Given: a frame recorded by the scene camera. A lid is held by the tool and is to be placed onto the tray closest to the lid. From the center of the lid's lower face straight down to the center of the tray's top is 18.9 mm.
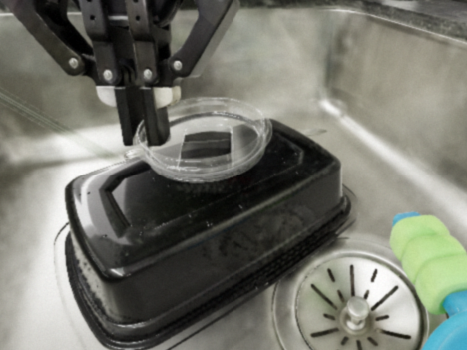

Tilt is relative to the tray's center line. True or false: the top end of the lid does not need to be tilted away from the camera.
False
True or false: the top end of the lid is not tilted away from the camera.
True
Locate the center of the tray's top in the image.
(214,168)
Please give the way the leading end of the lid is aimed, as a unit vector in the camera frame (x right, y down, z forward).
[-0.05, 0.78, 0.63]
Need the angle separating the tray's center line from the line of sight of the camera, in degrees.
56
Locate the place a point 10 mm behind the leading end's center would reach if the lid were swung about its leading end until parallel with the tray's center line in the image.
(207,134)
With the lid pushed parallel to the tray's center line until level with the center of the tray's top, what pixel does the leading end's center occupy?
(212,168)
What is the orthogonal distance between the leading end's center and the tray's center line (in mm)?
1.3
